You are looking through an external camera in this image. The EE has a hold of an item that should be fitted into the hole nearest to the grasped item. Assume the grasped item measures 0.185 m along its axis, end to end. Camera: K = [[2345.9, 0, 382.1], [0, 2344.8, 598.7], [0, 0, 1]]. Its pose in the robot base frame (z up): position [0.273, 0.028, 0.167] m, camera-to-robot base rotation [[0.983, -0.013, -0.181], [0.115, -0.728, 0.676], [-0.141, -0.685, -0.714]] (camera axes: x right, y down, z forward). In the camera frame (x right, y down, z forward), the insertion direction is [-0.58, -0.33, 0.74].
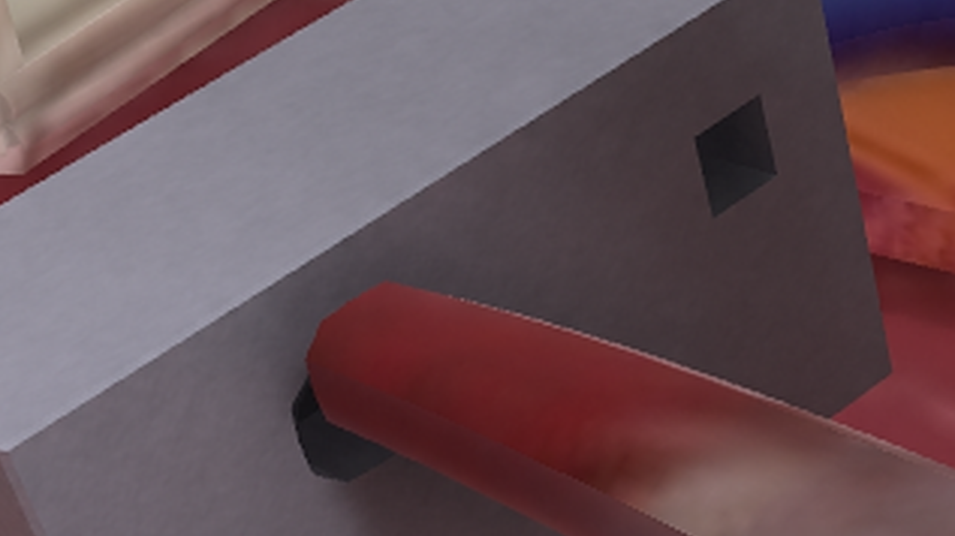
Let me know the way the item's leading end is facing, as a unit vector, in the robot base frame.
[-0.70, 0.68, -0.23]
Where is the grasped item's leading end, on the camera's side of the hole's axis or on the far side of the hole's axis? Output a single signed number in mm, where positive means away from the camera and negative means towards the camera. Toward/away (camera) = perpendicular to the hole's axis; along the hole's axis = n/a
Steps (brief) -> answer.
Leading end at (369, 352), hole at (368, 402)
Gap along the axis ≈ 5.7 mm
Pushed straight in, it lands at (318, 330)
Its miss has a component of 74.3 px towards the camera
Scale that way ≈ 11.99 px/mm
Offset = 74.3 / 11.99 = 6.2 mm
Answer: -6.2
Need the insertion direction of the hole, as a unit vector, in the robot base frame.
[-0.70, 0.67, -0.22]
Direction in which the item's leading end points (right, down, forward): [-0.58, -0.33, 0.75]
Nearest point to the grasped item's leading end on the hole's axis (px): (419, 425)
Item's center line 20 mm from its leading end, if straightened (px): (575, 441)
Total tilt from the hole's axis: 0 degrees
